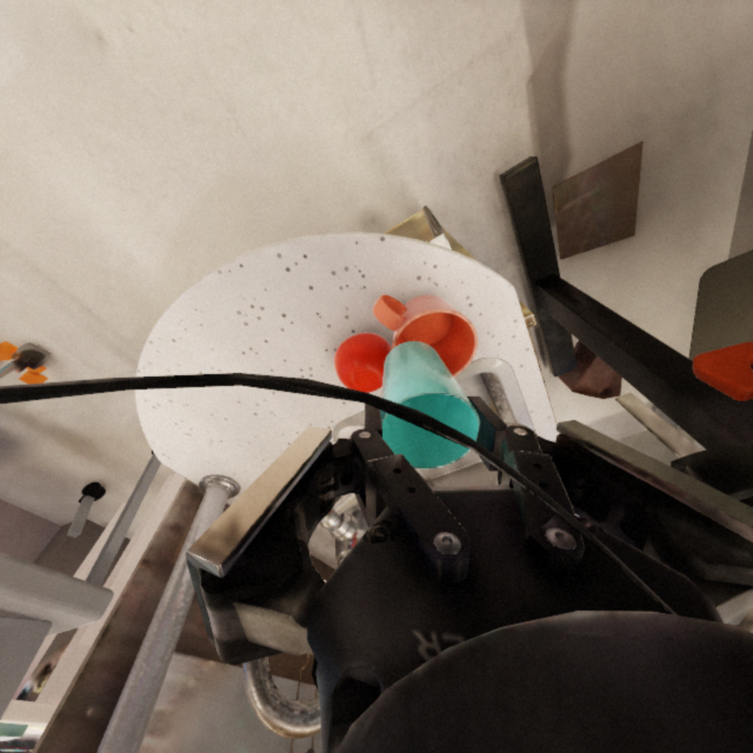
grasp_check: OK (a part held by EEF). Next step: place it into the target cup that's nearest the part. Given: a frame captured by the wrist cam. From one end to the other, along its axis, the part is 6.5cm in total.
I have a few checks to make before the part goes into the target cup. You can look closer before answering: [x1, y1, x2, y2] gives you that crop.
[300, 320, 500, 520]
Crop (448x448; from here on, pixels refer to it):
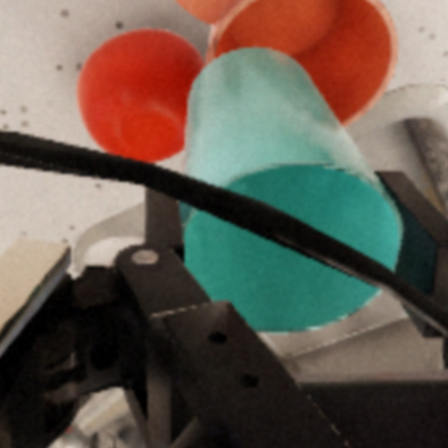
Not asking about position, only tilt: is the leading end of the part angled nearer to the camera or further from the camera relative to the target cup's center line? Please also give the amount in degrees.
5 degrees further
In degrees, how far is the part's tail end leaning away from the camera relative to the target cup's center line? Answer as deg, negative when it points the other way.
-5
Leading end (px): x=250, y=102
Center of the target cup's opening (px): x=301, y=66
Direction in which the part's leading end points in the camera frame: [-0.02, -0.53, 0.85]
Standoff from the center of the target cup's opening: 11 mm
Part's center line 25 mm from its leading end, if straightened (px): x=262, y=156
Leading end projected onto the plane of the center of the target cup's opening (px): x=246, y=81
